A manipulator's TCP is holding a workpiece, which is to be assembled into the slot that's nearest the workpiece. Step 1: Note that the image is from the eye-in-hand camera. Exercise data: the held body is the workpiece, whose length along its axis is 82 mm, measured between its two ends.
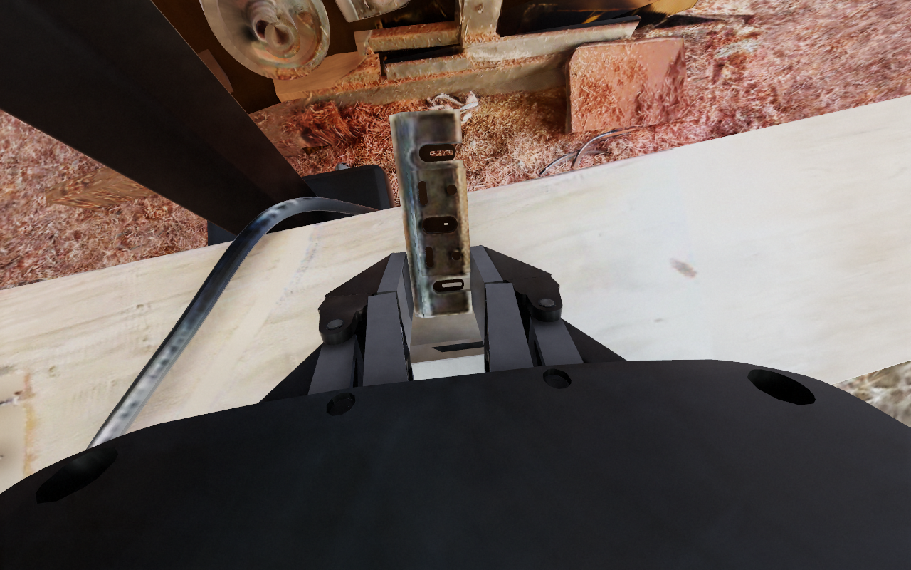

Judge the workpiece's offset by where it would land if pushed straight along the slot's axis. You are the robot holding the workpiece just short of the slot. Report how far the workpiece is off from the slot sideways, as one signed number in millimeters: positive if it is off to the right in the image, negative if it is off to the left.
-7.2 mm
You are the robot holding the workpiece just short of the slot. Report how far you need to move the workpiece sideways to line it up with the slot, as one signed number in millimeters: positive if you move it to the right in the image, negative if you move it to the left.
+7.2 mm
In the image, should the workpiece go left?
No
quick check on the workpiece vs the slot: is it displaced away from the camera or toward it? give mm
away from the camera, 1.9 mm
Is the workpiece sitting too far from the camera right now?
Yes
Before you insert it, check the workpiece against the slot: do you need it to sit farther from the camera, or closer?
Closer
